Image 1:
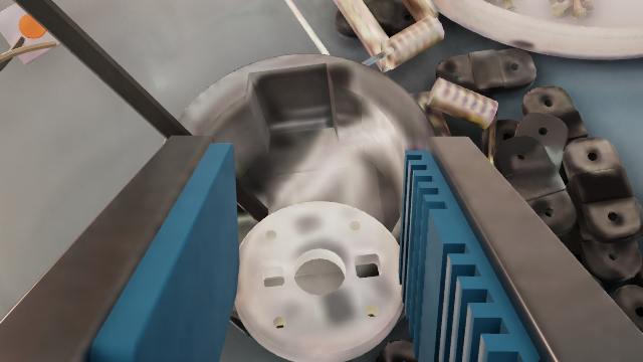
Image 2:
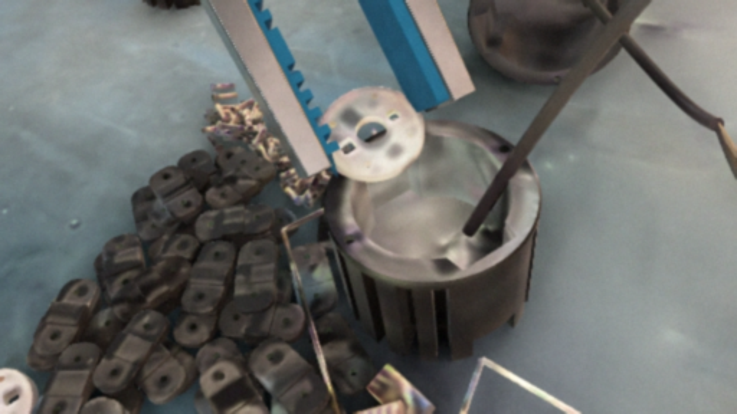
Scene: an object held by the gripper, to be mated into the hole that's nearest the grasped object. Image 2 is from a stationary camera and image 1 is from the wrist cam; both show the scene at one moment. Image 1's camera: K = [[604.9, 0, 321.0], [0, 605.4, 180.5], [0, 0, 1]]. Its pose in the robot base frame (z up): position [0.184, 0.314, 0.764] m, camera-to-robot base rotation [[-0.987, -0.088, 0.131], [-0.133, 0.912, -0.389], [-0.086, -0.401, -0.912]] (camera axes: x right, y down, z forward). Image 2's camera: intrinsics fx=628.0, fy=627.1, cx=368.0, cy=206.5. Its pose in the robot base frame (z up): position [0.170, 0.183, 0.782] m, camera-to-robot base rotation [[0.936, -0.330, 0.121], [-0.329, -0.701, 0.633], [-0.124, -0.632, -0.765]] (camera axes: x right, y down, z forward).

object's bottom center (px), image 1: [319, 280]
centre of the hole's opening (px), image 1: [295, 175]
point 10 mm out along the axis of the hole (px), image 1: [287, 149]
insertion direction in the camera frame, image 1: [0.09, 0.40, 0.91]
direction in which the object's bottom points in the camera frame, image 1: [0.00, 0.62, 0.79]
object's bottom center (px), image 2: [372, 135]
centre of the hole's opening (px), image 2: [430, 192]
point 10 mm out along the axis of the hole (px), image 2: [427, 162]
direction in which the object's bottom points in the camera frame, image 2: [0.08, 0.42, 0.91]
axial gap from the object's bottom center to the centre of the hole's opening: 5.1 mm
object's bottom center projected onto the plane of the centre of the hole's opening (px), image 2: [374, 150]
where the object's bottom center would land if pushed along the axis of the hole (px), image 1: [322, 289]
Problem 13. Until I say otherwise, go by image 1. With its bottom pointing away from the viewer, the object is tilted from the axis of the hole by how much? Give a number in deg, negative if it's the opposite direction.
-12.3
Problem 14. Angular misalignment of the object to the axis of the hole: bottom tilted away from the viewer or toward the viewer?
toward
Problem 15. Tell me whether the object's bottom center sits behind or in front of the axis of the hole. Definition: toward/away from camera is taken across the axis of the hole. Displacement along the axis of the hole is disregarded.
in front
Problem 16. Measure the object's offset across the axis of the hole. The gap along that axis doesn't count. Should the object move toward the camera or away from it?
away
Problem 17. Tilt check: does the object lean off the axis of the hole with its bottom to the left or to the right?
left
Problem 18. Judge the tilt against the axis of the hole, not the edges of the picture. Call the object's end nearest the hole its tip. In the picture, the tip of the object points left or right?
left
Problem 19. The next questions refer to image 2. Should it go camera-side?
Yes.
